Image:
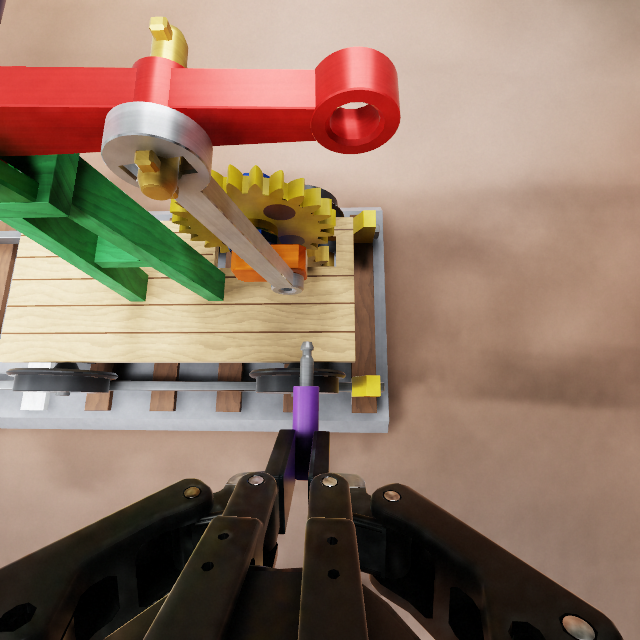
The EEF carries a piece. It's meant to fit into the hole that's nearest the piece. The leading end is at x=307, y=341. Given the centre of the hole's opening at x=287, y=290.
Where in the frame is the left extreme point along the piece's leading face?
x=301, y=341
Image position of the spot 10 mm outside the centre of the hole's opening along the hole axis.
x=286, y=311
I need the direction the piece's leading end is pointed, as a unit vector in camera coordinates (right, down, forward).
[0.01, -0.98, 0.19]
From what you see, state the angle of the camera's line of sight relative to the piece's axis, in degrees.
83°
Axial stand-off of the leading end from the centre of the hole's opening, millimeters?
23.3 mm
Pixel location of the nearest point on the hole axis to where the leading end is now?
x=286, y=341
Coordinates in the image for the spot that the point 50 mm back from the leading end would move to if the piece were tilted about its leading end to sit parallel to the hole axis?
x=306, y=458
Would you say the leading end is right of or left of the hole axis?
Right
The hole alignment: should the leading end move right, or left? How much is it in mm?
Left, 9.4 mm
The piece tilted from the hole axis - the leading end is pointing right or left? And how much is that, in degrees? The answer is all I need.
0°
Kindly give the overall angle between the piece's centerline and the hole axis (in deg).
1°
